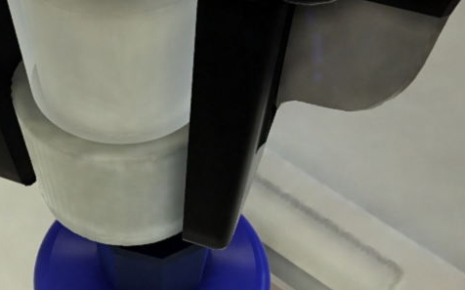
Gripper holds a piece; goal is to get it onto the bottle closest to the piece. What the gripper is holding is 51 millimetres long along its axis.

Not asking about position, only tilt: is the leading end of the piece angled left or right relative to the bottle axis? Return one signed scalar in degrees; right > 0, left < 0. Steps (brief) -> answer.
Leading end at (128,172)
20 mm back along its center line: (119,57)
If it were straight, that would be at (122,58)
The difference has a component of 2.3 px left
At about 8.37 px/mm, that's 2.3 / 8.37 = 0.3 mm
Its top leans asin(0.3 / 20) = 1° that way, so its leading end points right
Answer: 1
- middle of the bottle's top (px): (155,212)
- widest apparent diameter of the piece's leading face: 178 px
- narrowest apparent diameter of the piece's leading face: 137 px
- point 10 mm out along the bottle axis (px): (156,173)
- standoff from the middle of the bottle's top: 10.2 mm
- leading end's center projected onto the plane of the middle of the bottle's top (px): (130,211)
